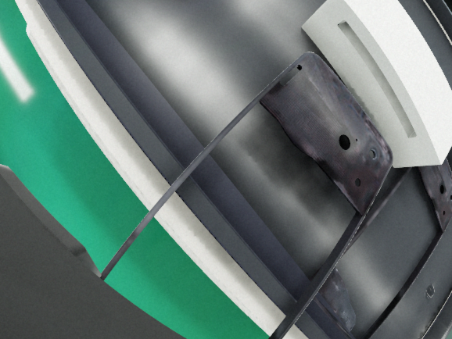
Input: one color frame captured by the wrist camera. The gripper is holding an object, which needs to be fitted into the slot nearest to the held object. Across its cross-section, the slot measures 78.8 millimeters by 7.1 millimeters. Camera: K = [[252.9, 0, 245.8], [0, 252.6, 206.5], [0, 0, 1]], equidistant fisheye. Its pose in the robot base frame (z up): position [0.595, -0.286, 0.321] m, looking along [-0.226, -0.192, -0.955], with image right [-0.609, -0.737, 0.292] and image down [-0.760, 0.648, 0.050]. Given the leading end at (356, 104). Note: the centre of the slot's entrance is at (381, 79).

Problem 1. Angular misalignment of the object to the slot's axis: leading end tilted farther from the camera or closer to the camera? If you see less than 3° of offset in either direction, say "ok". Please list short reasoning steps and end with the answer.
Leading end at (356, 104)
50 mm back along its center line: (311, 169)
If it were straight, that would be at (296, 156)
The difference has a component of 2.0 px closer to the camera
At about 1.03 px/mm, that's 2.0 / 1.03 = 1.9 mm
Its back end leans asin(1.9 / 50) = 2° that way, so its leading end points farther from the camera
Final answer: ok
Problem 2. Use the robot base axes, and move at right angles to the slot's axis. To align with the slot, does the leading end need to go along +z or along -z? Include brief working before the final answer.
Move down in the image ≈ -1.9 mm, along [-0.98, 0.00, 0.20]
Move farther from the camera ≈ -8.4 mm, along [-0.20, 0.00, -0.98]
z: -1.9 × 0.2 + -8.4 × -0.98 = 7.9 mm
Final answer: +z
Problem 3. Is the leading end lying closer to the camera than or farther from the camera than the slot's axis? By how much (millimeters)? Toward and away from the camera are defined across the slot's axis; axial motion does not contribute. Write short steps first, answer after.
Leading end at (356, 104), slot at (381, 79)
Gap along the axis ≈ 22.2 mm
Pushed straight in, it lands at (375, 88)
Its miss has a component of 10.6 px farther from the camera
Scale that way ≈ 1.26 px/mm
Offset = 10.6 / 1.26 = 8.4 mm
Final answer: 8.4 mm farther
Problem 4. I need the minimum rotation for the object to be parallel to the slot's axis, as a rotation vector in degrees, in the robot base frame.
[-4, 0, -9]
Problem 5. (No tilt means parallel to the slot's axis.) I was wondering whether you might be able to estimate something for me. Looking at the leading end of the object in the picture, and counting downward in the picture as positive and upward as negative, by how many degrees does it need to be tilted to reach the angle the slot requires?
+10°
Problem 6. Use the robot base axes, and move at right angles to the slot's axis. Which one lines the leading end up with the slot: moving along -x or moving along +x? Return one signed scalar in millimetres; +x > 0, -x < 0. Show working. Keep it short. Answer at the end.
Move down in the image ≈ -1.9 mm, along [-0.98, 0.00, 0.20]
Move farther from the camera ≈ -8.4 mm, along [-0.20, 0.00, -0.98]
x: -1.9 × -0.98 + -8.4 × -0.2 = 3.5 mm
Final answer: 3.5
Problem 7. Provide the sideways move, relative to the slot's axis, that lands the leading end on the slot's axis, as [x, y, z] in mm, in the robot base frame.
[3.6, 0.0, 7.9]
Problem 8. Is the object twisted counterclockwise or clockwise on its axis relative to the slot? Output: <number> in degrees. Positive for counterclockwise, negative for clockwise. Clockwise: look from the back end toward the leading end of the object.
-1
